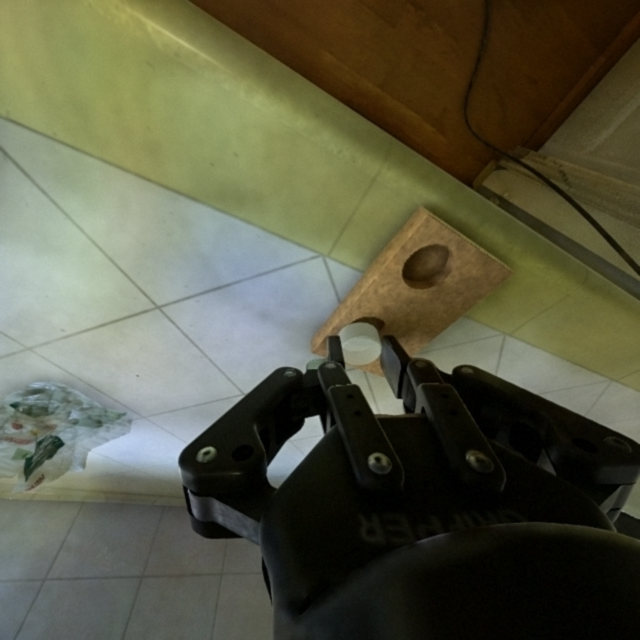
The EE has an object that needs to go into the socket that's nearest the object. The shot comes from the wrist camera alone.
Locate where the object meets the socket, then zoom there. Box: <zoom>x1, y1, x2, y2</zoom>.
<zoom>290, 280, 400, 390</zoom>
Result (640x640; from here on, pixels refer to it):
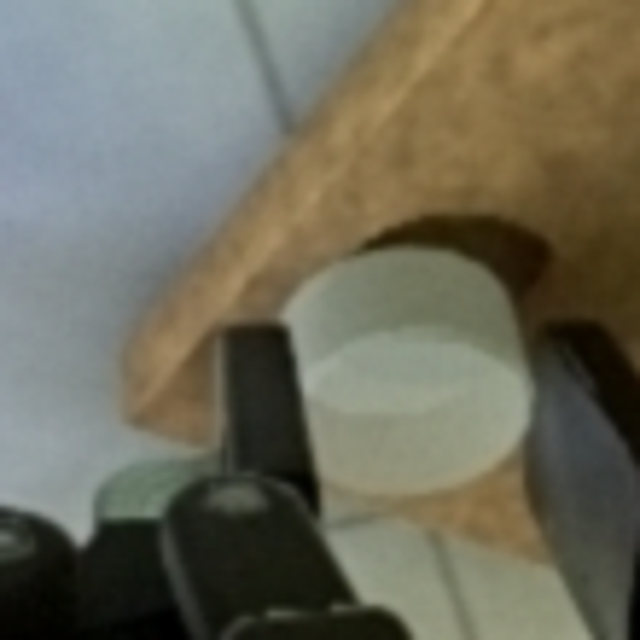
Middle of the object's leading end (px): [394, 335]
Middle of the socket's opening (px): [442, 304]
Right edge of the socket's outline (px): [566, 278]
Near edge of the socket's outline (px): [424, 216]
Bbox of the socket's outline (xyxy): [318, 213, 566, 386]
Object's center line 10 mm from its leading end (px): [406, 401]
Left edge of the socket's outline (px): [320, 330]
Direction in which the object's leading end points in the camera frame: [-0.03, -0.66, 0.75]
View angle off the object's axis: 46.4°
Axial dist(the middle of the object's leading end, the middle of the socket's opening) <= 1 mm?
Yes
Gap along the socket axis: 0.001 m
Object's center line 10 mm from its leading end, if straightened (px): [407, 403]
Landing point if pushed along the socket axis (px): [393, 331]
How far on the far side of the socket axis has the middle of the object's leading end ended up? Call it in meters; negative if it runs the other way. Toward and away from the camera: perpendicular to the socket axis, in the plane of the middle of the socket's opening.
+0.003
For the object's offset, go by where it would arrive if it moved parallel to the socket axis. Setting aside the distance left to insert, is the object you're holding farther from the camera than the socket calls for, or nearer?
Farther
